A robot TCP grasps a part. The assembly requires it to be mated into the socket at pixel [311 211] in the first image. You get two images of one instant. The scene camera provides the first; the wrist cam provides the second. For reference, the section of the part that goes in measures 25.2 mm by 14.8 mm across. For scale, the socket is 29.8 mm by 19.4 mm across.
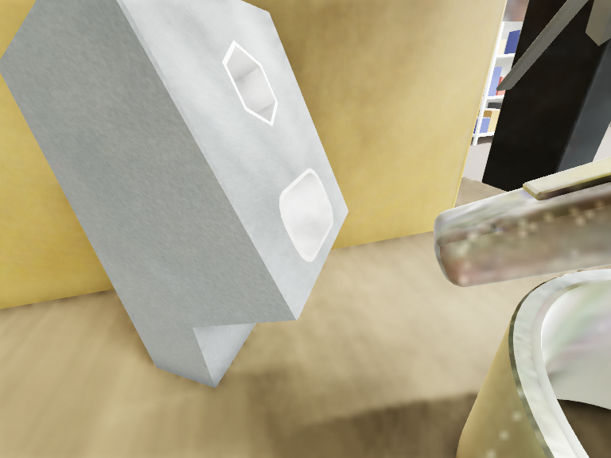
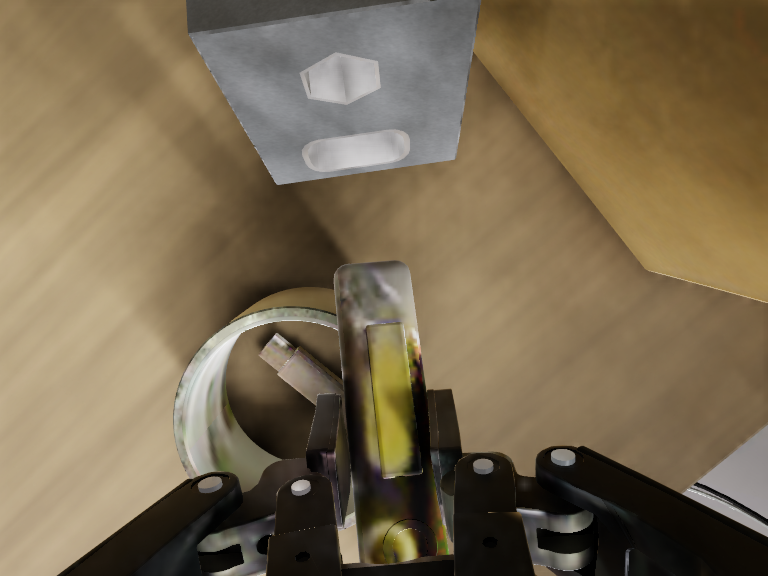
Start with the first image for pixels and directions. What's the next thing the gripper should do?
Tilt the part's back end 4.1° toward the bottom of the picture and 2.5° away from the viewer, pivoting on its leading end. Turn it 7.8° anticlockwise, as seen from its back end. Move the part 18.8 mm toward the top of the picture and 7.7 mm toward the viewer. Then guide it straight in.

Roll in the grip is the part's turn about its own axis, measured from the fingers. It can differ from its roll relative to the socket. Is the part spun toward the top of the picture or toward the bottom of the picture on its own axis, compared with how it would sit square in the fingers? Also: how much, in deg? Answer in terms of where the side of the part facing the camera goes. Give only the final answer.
7.5° up
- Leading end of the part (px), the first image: (437, 249)
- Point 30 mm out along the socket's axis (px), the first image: (413, 181)
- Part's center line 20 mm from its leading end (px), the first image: (527, 228)
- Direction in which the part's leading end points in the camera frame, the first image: [-0.81, 0.29, 0.50]
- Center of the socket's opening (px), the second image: (356, 151)
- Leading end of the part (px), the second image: (370, 265)
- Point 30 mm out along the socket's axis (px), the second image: (368, 243)
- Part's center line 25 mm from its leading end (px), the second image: (378, 338)
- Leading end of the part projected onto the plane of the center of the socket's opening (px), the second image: (359, 179)
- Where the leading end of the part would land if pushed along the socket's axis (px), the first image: (334, 266)
